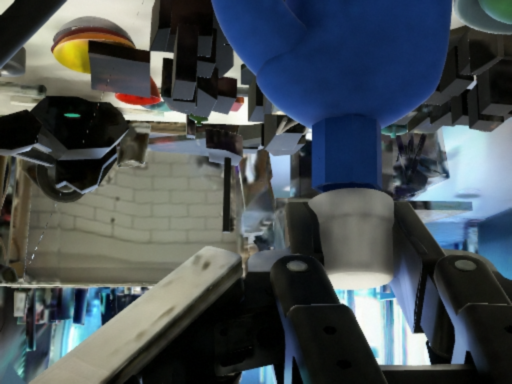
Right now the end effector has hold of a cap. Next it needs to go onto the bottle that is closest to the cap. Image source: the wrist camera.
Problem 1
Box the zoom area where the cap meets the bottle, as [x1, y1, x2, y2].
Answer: [260, 170, 400, 310]
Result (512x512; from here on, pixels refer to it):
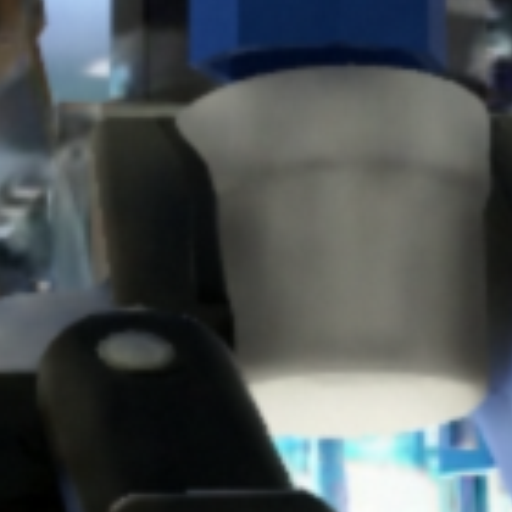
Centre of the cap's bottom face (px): (327, 128)
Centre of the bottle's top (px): (318, 67)
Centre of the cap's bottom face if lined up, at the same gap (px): (318, 118)
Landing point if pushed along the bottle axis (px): (327, 78)
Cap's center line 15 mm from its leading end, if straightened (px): (328, 315)
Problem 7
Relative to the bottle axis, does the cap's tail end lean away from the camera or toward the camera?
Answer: Toward
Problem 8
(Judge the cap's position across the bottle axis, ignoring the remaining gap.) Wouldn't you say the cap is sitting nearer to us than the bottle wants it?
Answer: No
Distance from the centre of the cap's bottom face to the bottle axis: 4.7 mm
